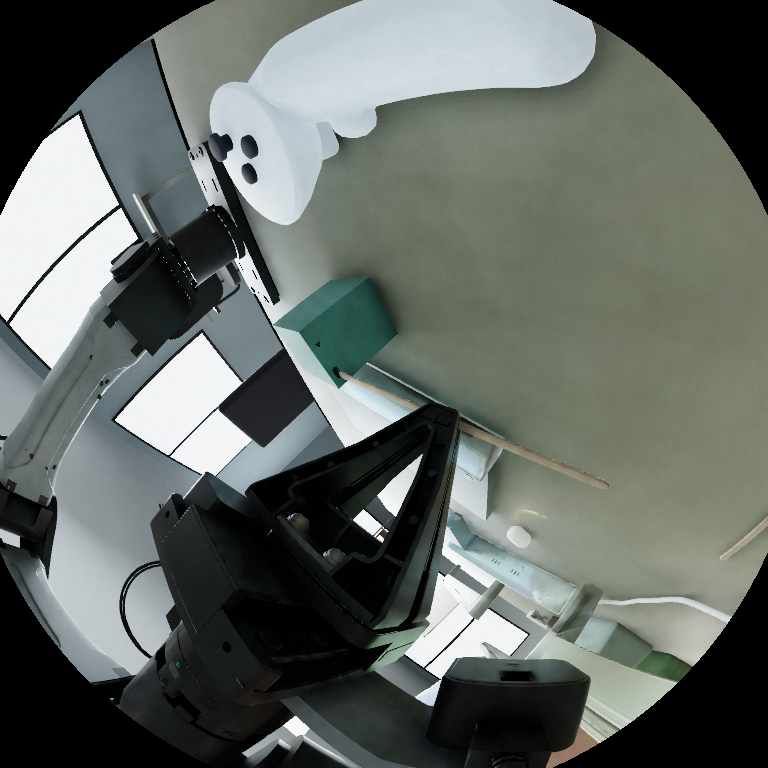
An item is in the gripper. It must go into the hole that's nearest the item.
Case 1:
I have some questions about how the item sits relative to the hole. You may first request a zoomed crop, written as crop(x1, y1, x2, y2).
crop(300, 340, 400, 440)
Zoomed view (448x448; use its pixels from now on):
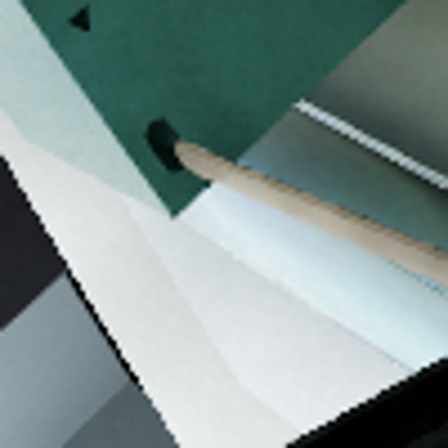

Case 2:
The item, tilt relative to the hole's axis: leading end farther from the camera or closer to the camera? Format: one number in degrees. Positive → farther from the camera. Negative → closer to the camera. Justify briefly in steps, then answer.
Leading end at (179, 152)
30 mm back along its center line: (343, 223)
If it were straight, that would be at (320, 215)
The difference has a component of 26.2 px farther from the camera
At about 6.94 px/mm, that's 26.2 / 6.94 = 3.8 mm
Its back end leans asin(3.8 / 30) = 7° that way, so its leading end points closer to the camera
So: -7

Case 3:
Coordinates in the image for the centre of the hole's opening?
(167, 145)

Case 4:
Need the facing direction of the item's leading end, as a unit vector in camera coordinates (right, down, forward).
[-0.71, -0.28, 0.65]

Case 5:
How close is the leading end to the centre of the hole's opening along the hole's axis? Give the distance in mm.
3.1 mm

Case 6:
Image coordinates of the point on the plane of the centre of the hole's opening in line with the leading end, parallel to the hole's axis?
(167, 147)
